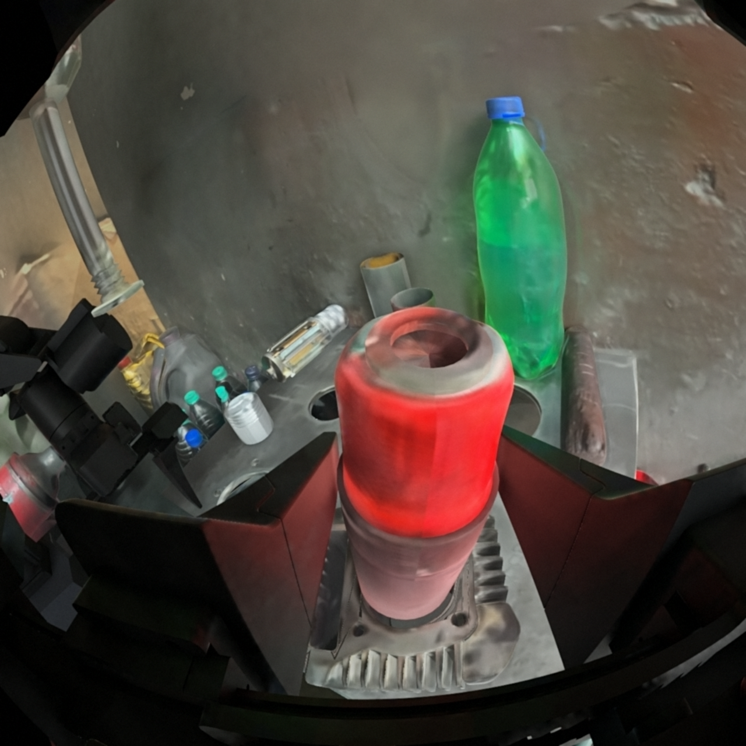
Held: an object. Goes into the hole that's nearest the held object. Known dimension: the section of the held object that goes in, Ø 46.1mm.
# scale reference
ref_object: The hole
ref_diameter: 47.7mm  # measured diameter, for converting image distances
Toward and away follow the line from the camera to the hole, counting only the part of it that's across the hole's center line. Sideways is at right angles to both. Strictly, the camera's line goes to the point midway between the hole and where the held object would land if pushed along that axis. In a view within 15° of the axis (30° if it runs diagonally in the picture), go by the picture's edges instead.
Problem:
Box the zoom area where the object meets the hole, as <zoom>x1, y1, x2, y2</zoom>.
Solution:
<zoom>110, 230, 560, 680</zoom>
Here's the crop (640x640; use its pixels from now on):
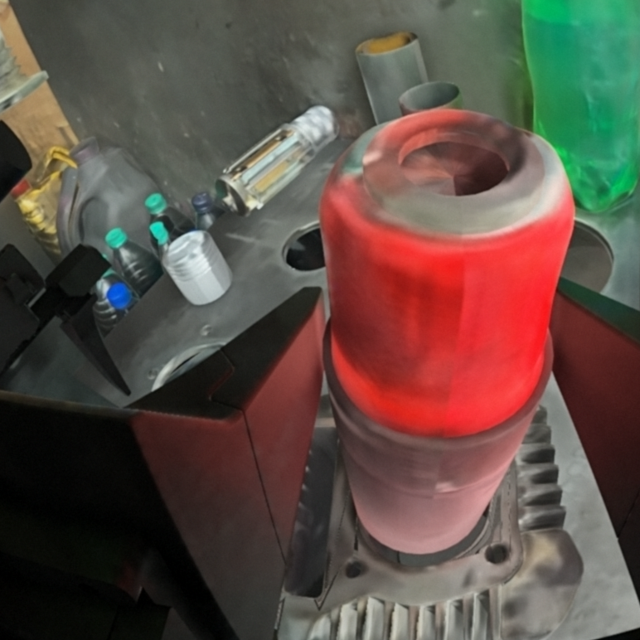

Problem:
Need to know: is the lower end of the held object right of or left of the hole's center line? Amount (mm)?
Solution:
Right, 1 mm

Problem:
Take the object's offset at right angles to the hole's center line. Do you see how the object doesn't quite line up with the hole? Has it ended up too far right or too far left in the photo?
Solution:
It's ended up too far right.

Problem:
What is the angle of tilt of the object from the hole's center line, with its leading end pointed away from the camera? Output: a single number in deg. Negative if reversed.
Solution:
7

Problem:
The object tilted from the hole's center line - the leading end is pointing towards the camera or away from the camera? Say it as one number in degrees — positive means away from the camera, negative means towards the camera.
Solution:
7

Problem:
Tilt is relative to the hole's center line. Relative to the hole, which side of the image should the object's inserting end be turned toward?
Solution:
Right

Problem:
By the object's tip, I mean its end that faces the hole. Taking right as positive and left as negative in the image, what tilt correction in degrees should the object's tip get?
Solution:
10°

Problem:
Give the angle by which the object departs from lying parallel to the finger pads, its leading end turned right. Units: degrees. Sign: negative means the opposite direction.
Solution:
0

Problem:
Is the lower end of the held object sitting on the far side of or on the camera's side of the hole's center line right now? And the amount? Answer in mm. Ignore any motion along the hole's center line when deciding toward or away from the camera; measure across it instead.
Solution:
Far side, 2 mm

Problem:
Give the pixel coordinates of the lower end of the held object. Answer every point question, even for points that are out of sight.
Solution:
(419, 492)

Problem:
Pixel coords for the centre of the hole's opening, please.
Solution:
(422, 505)

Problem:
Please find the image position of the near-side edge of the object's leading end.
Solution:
(449, 547)

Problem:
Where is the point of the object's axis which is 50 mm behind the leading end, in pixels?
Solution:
(427, 436)

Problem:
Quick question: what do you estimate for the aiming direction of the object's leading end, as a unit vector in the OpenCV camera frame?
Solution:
[0.03, 0.77, 0.63]

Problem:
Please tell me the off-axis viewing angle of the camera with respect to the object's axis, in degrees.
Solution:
19°

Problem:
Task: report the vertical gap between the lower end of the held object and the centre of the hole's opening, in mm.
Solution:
8 mm

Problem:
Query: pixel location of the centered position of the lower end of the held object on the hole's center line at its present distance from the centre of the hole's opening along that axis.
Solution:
(418, 498)

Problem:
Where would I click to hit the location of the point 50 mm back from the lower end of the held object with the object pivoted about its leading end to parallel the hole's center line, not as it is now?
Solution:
(387, 432)

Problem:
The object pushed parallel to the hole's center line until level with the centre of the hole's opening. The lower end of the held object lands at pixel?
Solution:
(423, 499)
